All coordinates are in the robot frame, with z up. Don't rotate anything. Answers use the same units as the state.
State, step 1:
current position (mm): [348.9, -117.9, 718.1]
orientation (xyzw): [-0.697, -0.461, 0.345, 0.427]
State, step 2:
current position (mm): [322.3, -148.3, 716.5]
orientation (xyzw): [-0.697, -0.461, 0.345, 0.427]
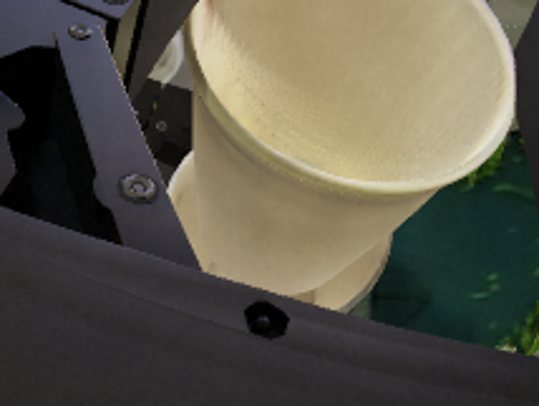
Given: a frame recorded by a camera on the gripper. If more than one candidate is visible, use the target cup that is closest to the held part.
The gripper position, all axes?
[322.3, -148.3, 716.5]

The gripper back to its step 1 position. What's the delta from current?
[26.6, 30.4, 1.6]

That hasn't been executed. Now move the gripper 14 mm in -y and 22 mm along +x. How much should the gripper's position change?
[22.0, -14.0, 0.0]
